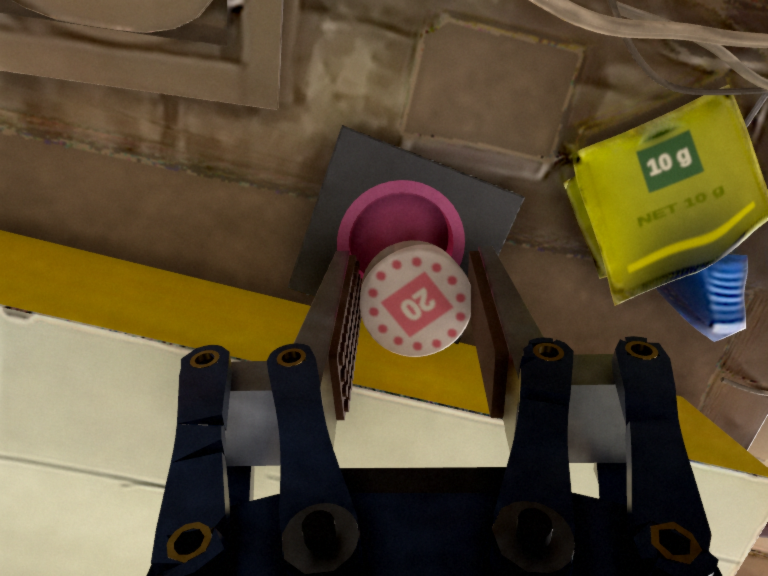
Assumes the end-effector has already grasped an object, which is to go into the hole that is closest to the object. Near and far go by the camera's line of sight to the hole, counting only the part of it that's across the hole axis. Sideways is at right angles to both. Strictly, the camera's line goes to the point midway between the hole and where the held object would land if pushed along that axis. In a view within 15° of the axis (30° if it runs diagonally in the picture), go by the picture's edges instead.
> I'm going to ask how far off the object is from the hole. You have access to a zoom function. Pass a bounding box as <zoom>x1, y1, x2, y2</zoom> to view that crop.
<zoom>260, 160, 540, 440</zoom>
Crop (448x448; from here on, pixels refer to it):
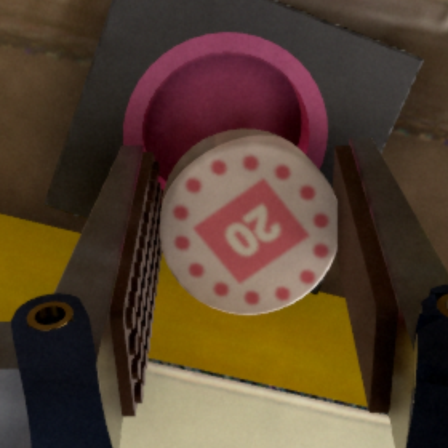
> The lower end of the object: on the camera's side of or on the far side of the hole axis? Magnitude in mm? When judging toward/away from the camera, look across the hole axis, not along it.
14.0 mm to the far side
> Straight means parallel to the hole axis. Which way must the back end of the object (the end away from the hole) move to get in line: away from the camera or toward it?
Away from the camera
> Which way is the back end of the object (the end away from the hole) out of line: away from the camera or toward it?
Toward it
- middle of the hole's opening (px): (226, 136)
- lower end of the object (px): (243, 210)
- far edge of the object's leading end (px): (270, 282)
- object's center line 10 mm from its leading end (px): (248, 223)
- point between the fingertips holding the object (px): (247, 193)
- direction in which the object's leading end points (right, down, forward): [-0.04, -0.26, 0.97]
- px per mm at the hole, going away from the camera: 4.5
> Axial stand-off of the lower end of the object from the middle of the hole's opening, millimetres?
Unclear when looking along the axis: roughly 0 to 15 mm. A side view would settle it.
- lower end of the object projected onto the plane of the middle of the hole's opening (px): (238, 197)
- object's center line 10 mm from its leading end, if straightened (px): (249, 226)
